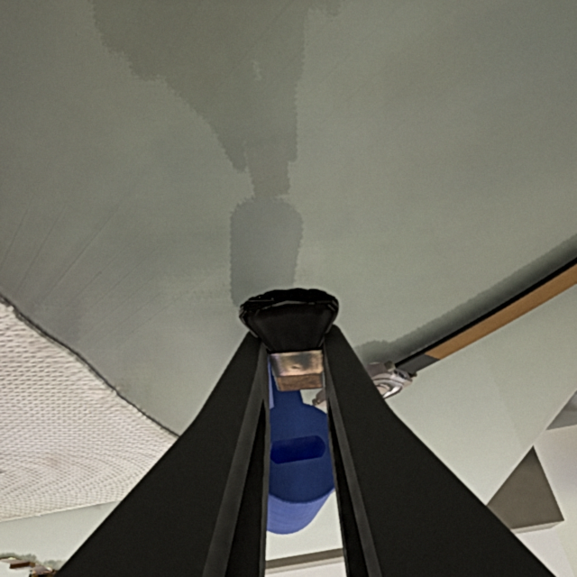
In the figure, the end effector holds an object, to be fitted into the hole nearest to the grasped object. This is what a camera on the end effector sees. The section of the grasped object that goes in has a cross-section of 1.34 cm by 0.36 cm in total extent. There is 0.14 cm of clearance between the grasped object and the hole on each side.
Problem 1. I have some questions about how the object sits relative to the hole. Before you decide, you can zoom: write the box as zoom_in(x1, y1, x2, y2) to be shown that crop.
zoom_in(170, 270, 430, 530)
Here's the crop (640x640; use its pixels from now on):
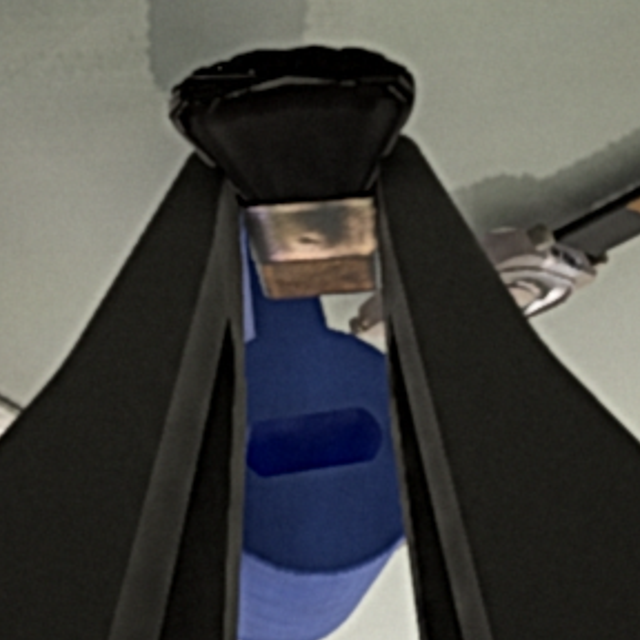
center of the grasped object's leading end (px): (322, 284)
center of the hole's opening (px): (312, 441)
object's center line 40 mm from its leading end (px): (286, 69)
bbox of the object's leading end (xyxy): [264, 266, 380, 302]
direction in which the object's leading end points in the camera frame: [0.09, 0.57, 0.82]
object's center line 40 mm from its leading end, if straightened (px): (383, 61)
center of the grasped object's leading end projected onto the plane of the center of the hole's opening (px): (300, 364)

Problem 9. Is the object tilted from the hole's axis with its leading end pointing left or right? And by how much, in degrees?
right, 10°

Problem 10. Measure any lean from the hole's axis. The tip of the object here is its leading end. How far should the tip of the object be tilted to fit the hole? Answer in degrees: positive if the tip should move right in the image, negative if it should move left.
-10°

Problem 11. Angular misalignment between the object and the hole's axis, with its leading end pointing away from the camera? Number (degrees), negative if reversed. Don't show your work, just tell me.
4

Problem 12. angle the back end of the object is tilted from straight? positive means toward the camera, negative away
+4°

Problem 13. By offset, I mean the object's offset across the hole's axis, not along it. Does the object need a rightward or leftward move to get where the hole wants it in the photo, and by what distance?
Rightward, 4 mm

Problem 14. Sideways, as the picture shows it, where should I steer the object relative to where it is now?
Further right

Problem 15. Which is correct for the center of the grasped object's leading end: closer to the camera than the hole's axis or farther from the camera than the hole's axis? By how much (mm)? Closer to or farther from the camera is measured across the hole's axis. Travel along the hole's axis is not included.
farther, 8 mm

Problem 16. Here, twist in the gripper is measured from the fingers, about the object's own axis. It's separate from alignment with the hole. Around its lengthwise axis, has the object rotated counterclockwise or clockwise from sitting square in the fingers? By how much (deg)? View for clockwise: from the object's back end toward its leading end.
counterclockwise, 1°

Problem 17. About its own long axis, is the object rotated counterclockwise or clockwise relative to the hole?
clockwise
